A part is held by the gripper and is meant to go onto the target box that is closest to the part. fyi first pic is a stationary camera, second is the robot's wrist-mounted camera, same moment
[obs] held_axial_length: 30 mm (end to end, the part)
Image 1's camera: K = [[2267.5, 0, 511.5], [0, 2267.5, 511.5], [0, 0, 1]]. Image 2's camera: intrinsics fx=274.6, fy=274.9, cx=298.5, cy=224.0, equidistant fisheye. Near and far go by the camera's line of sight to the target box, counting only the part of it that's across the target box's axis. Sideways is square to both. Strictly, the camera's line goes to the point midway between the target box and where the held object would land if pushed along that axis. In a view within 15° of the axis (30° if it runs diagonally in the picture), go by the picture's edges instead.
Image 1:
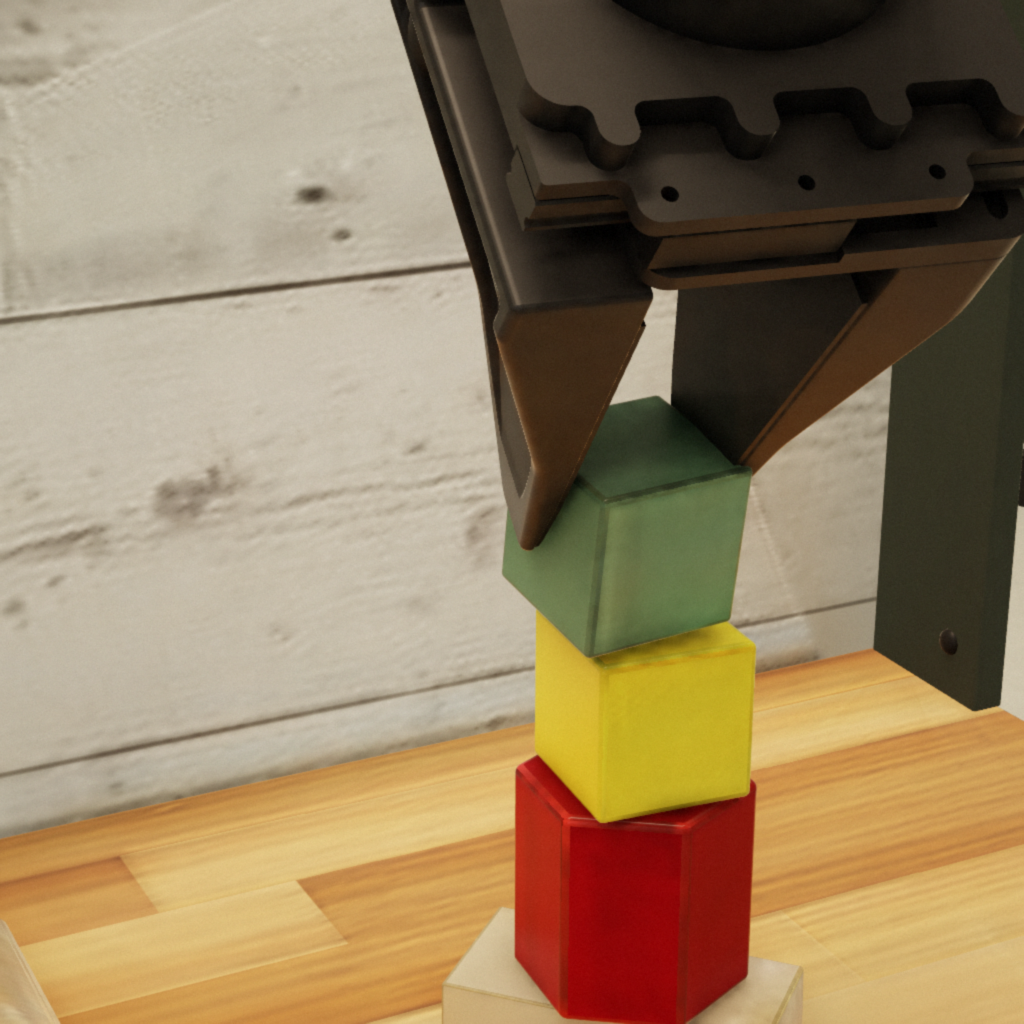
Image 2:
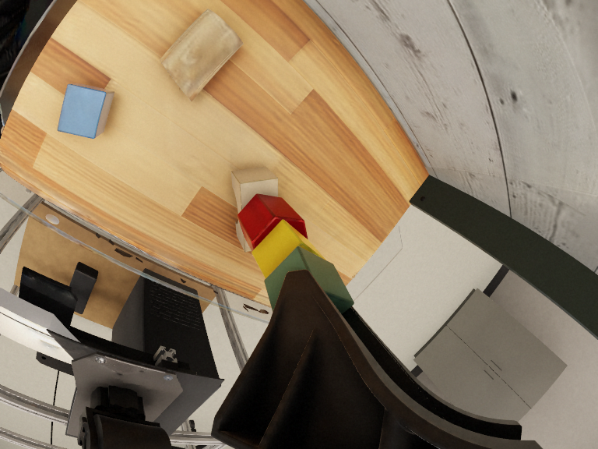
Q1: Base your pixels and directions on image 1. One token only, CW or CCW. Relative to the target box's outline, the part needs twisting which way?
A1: CW
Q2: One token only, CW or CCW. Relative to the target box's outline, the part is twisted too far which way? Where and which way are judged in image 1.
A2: CCW
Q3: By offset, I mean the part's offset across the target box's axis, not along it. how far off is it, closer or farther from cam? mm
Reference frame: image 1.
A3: closer, 1 mm
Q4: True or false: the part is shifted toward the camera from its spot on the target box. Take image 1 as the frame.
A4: True
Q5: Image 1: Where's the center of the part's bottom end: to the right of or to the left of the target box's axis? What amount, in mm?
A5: left, 5 mm
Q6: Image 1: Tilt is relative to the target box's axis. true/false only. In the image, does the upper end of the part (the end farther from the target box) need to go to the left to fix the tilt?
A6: true
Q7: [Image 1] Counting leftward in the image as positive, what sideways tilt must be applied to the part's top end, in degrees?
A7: 5°
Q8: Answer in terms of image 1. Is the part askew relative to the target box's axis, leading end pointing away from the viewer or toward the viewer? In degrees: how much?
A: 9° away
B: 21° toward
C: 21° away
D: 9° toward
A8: A
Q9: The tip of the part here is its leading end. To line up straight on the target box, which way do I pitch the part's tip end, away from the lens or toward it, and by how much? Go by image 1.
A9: Toward the lens, 9°
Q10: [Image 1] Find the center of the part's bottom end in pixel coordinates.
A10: (614, 599)
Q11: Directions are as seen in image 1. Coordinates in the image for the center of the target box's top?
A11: (645, 622)
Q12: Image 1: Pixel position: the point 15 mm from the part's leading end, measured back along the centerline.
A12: (623, 523)
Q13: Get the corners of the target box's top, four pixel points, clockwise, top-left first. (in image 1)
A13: (535, 602), (684, 580), (759, 642), (602, 667)
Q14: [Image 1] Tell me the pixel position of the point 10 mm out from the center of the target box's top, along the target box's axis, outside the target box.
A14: (646, 568)
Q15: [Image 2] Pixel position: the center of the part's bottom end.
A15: (299, 271)
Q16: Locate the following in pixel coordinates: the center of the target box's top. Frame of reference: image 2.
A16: (299, 272)
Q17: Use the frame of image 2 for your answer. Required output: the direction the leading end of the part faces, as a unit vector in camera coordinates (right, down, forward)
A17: [-0.29, -0.58, 0.76]
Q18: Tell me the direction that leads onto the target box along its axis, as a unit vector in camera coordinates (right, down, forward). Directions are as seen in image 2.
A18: [-0.42, -0.46, 0.78]
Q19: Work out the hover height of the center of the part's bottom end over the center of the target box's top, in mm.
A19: 5 mm
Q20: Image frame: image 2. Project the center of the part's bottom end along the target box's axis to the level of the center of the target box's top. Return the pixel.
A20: (295, 267)
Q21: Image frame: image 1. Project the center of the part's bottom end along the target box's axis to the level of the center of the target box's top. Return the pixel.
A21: (614, 624)
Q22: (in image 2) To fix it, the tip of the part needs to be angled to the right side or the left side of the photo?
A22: It needs to be angled to the left side.
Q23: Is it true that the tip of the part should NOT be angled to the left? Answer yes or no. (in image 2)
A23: no
